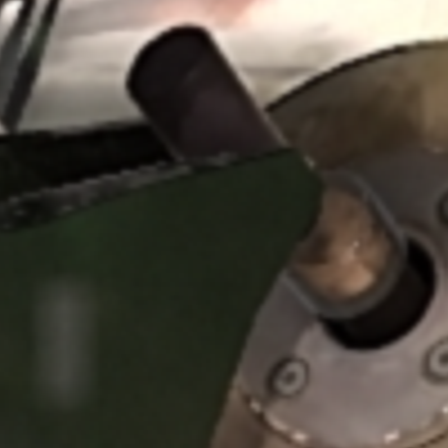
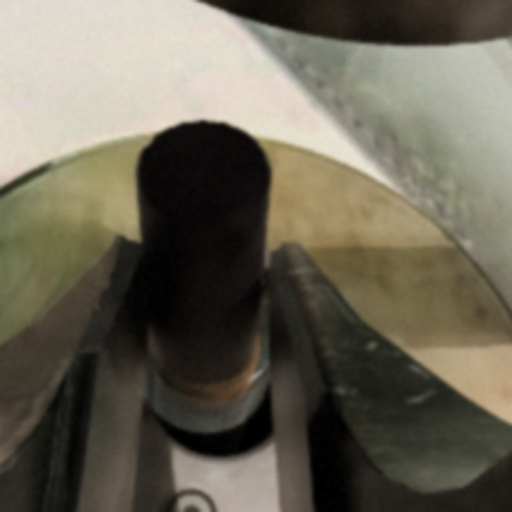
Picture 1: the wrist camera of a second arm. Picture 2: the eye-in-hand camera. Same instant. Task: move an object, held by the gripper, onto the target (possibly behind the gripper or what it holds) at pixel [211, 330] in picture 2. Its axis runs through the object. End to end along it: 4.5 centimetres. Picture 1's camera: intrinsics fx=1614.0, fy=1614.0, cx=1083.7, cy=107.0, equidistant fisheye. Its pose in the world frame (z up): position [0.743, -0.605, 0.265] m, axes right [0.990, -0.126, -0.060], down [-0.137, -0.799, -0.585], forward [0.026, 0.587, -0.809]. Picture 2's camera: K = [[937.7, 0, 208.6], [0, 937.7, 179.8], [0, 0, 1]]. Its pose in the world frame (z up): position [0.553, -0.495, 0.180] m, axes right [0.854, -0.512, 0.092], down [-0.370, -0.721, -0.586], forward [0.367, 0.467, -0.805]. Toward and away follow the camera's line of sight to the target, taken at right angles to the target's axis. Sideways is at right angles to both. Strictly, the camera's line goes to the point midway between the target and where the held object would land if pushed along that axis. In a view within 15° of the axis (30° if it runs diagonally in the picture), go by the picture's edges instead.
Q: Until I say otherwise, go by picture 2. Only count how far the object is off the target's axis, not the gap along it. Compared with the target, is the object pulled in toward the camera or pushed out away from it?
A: Pulled in
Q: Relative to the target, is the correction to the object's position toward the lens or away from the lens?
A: Away from the lens
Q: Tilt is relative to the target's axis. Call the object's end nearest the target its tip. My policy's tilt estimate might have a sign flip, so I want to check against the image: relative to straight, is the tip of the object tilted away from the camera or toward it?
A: The tip is tilted toward the camera.
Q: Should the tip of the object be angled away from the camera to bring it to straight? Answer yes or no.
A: yes
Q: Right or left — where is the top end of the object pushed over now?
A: It is pushed over to the left.
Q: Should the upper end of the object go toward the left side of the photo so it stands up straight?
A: No
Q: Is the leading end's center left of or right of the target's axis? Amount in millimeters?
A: Left, 1.1 mm
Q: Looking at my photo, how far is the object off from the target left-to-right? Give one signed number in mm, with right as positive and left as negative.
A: -1.1 mm
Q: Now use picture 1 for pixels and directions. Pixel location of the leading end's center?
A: (284, 219)
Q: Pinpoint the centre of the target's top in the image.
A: (315, 220)
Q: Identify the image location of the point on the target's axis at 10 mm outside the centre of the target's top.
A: (293, 191)
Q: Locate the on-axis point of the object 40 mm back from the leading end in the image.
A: (179, 79)
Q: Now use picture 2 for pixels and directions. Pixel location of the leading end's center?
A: (203, 338)
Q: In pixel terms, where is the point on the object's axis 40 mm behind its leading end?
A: (203, 190)
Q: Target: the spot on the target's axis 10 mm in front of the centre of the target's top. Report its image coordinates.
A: (217, 302)
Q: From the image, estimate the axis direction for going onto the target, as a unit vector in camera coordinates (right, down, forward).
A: [-0.09, 0.59, 0.80]
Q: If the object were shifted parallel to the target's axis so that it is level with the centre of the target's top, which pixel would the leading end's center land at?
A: (200, 352)
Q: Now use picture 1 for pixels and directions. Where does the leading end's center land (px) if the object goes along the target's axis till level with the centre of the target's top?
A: (296, 234)
